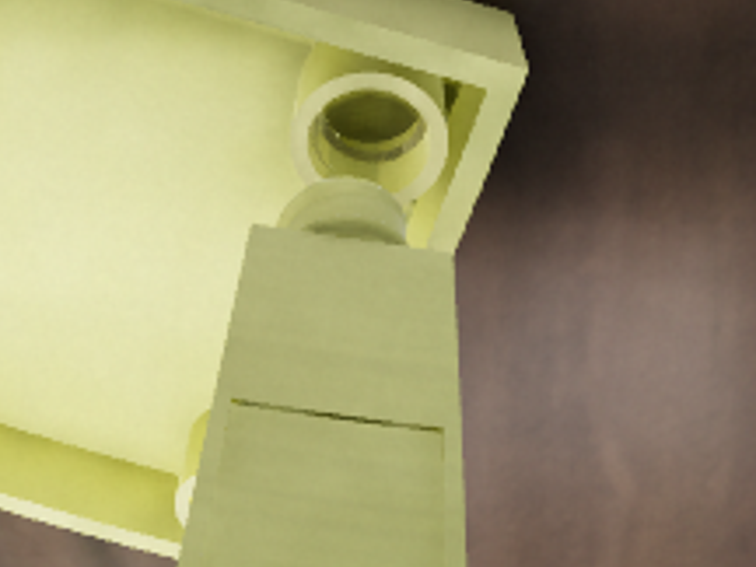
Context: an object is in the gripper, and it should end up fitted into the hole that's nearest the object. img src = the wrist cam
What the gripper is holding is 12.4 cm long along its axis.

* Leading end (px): (346, 223)
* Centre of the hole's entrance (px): (368, 144)
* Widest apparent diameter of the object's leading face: 120 px
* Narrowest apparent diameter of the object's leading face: 98 px
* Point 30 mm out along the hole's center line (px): (366, 224)
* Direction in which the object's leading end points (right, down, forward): [0.07, -0.41, 0.91]
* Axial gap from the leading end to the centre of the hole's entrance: 35.2 mm
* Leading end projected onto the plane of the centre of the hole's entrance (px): (352, 129)
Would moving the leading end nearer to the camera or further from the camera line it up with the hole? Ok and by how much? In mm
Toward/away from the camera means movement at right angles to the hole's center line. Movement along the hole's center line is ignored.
Further, 3.3 mm
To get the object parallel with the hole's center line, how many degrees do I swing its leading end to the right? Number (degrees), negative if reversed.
-1
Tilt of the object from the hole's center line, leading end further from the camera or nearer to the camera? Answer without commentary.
Nearer
